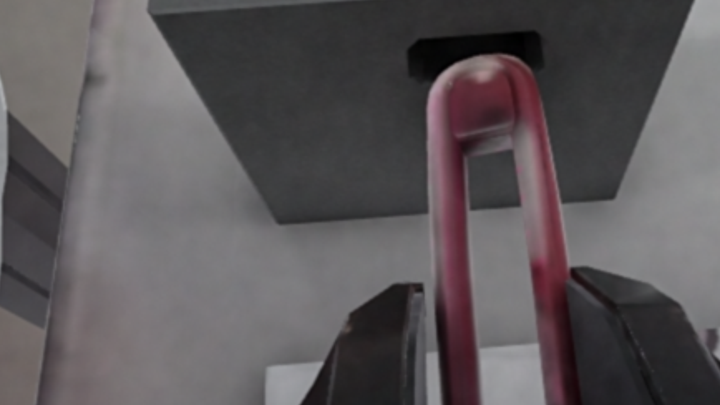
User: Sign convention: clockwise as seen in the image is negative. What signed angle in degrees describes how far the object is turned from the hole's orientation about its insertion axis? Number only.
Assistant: 13
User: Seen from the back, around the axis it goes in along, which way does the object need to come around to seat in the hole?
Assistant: Clockwise
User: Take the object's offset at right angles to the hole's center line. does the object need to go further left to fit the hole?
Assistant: yes
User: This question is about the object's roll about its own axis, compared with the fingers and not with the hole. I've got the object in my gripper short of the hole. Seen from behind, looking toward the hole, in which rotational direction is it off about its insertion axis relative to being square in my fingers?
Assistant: Counter-clockwise
